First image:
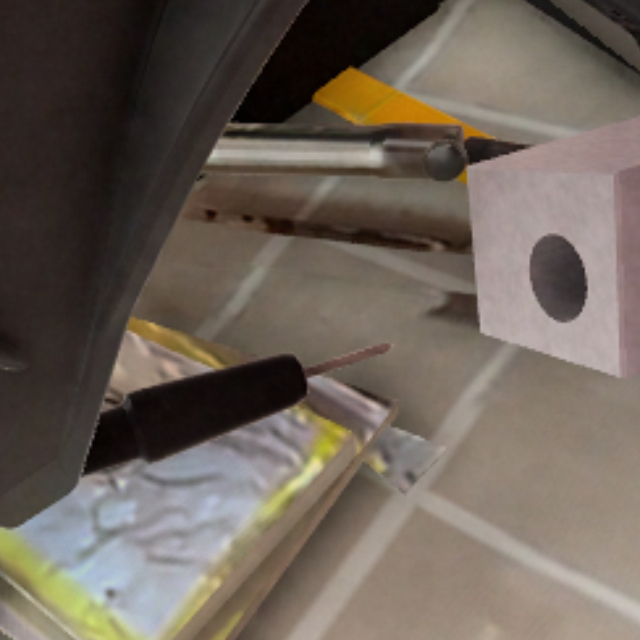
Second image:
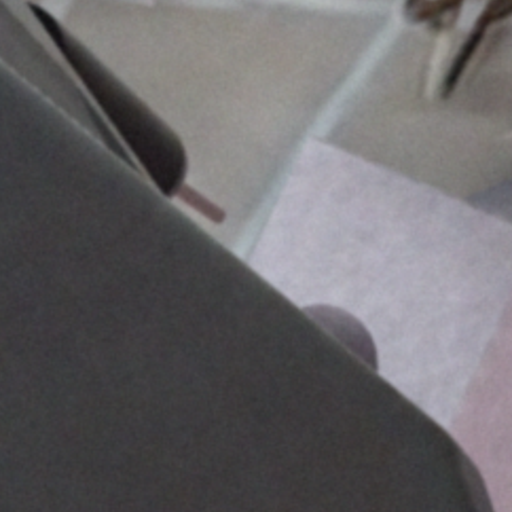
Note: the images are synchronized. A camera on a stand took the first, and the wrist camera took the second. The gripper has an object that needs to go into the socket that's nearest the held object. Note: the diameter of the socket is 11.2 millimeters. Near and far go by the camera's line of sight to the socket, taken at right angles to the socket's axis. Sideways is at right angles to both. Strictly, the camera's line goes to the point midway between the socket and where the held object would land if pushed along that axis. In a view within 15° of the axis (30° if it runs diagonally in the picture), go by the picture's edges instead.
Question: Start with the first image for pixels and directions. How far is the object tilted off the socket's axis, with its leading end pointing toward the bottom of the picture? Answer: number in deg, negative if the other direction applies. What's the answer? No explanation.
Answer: -2
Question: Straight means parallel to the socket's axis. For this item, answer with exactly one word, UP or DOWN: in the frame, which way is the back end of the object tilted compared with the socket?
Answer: DOWN
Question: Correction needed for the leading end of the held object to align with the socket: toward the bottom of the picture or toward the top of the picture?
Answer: Up
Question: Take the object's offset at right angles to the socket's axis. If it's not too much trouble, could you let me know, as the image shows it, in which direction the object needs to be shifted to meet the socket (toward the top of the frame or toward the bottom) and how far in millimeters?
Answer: Toward the top of the frame, 2 mm
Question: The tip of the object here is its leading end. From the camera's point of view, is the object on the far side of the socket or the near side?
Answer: The far side
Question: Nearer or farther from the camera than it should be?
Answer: farther
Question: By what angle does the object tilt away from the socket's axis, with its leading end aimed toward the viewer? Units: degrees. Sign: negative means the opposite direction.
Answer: 4
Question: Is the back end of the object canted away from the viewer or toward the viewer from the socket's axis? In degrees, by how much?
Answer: Away, 4°
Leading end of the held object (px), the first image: (394, 344)
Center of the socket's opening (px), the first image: (557, 278)
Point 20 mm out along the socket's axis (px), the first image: (404, 322)
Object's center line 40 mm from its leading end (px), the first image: (109, 439)
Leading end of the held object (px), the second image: (226, 220)
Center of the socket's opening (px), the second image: (317, 367)
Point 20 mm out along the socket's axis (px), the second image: (223, 323)
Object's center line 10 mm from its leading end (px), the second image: (170, 183)
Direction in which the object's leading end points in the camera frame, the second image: [0.50, 0.37, 0.78]
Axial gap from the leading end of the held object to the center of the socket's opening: 18 mm
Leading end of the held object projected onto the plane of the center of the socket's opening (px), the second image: (308, 267)
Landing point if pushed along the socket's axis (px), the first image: (522, 307)
